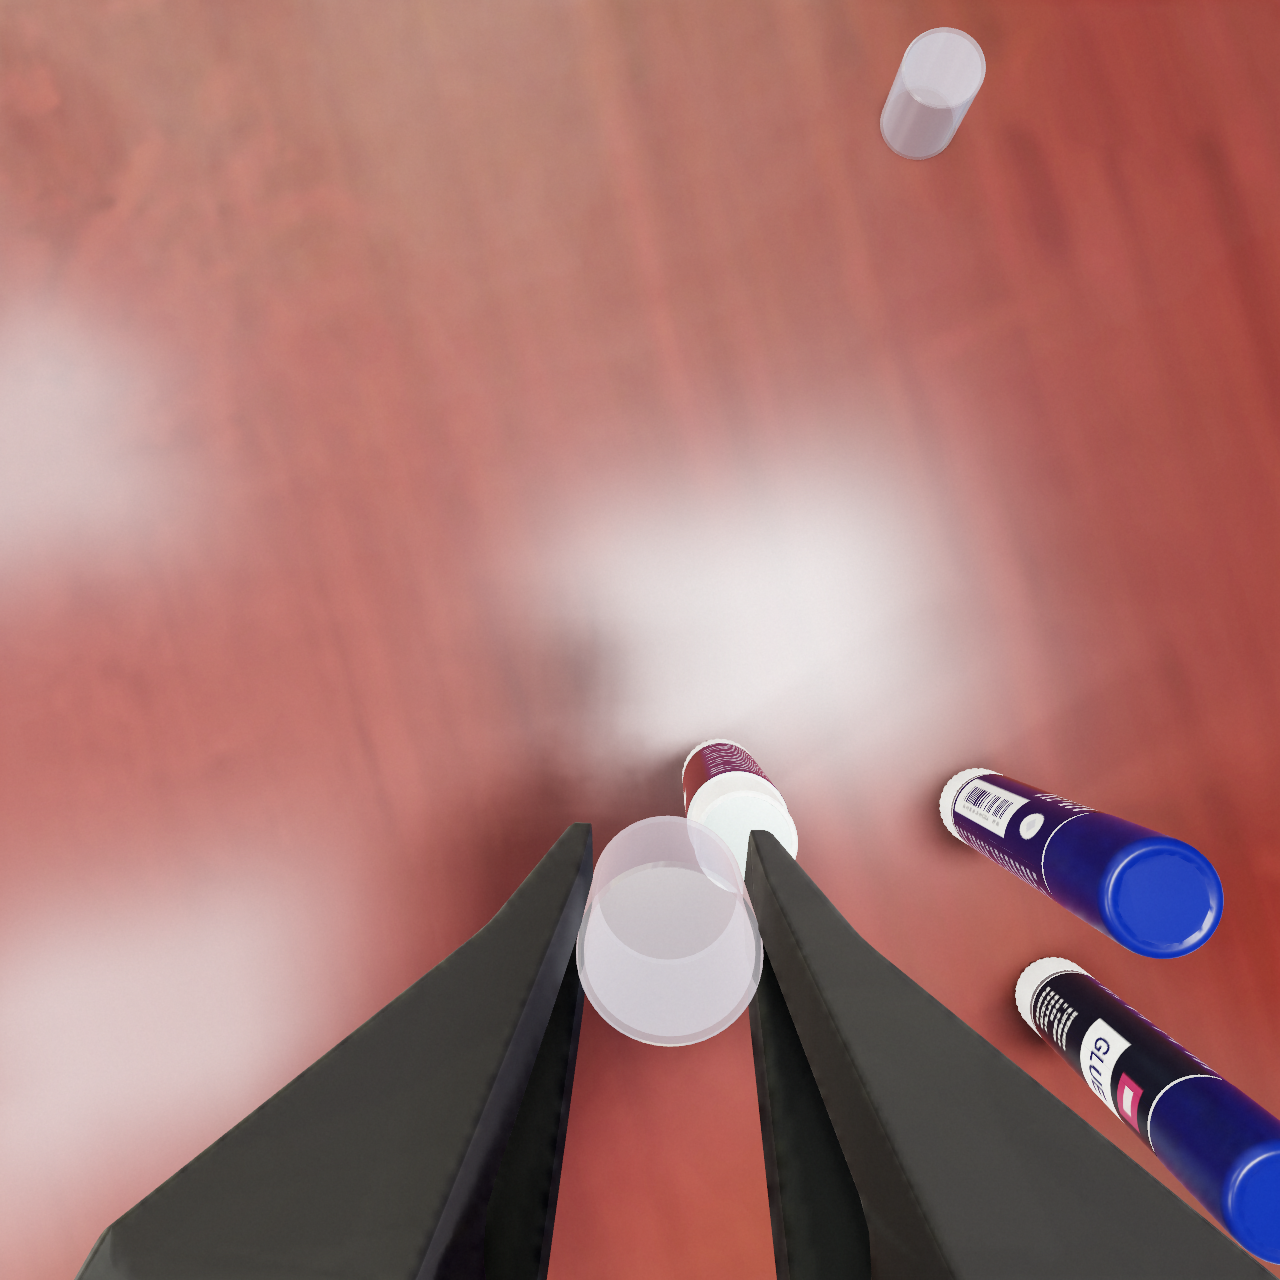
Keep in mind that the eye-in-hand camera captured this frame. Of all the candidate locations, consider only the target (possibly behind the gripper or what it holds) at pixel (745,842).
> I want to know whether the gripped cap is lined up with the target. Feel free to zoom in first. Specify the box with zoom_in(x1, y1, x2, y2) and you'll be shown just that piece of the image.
zoom_in(500, 600, 900, 1000)
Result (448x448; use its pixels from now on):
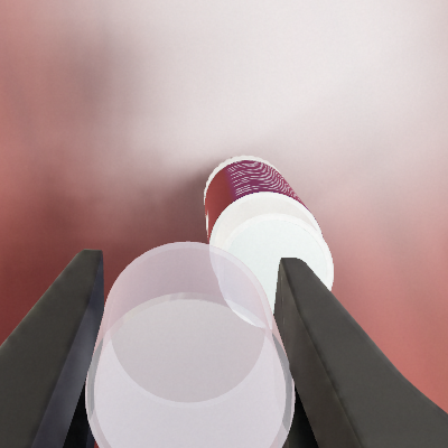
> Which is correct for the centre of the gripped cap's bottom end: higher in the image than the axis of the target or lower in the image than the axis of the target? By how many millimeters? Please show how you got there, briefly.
Leading end at (187, 325), target at (275, 272)
Gap along the axis ≈ 38.6 mm
Pushed straight on, it lands at (188, 262)
Its miss has a component of 8.5 px toward the top of the picture
Scale that way ≈ 5.2 px/mm
Offset = 8.5 / 5.2 = 1.6 mm
So: 1.6 mm higher
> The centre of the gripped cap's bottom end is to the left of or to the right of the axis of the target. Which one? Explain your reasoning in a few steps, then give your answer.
Leading end at (187, 325), target at (275, 272)
Gap along the axis ≈ 38.6 mm
Pushed straight on, it lands at (188, 262)
Its miss has a component of 87.0 px to the left
Scale that way ≈ 5.2 px/mm
Offset = 87.0 / 5.2 = 16.7 mm
So: left
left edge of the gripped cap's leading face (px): (102, 324)
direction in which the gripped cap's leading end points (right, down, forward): [0.02, -0.02, 1.00]
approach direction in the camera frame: [0.04, 0.02, 1.00]
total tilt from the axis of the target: 2 degrees
